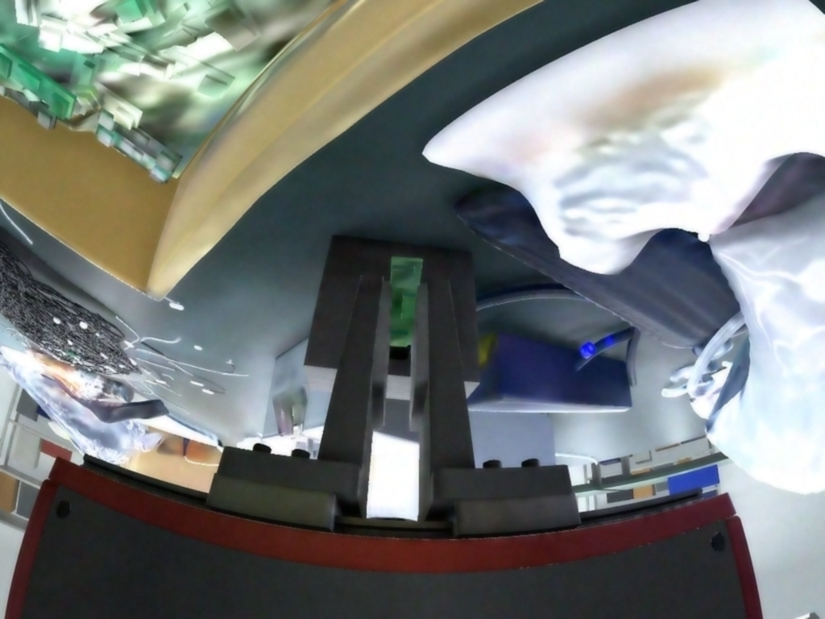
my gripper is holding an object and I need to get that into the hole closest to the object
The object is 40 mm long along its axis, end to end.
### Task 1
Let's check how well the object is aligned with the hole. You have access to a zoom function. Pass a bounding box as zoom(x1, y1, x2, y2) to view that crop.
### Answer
zoom(330, 270, 450, 390)
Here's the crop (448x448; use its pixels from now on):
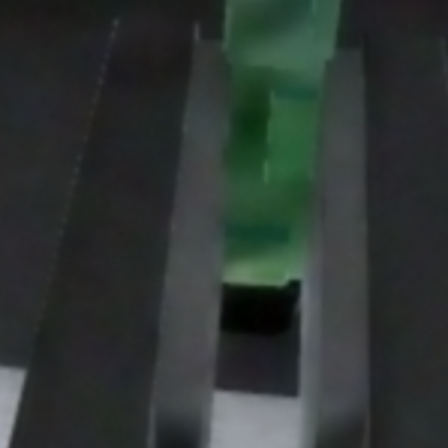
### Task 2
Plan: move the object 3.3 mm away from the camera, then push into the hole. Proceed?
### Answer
No. Tilt the object's rear end 6° right and 8° toward the camera, pivoting on its leading end. Then make that move, and push it straight in.
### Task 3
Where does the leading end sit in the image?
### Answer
(261, 279)
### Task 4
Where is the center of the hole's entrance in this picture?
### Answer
(250, 311)
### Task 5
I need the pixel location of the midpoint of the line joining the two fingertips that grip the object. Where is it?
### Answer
(270, 159)
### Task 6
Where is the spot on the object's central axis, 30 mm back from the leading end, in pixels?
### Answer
(278, 59)
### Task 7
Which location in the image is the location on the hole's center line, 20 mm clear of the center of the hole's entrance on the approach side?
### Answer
(271, 221)
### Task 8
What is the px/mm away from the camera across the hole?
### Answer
8.4
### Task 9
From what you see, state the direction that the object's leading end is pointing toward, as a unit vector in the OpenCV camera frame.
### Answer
[-0.07, 0.66, 0.75]
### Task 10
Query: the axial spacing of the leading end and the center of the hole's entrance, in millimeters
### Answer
14.3 mm
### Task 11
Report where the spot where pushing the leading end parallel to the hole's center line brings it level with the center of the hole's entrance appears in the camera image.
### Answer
(246, 340)
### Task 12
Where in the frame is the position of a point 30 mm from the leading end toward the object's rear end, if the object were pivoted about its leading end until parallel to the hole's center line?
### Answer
(304, 107)
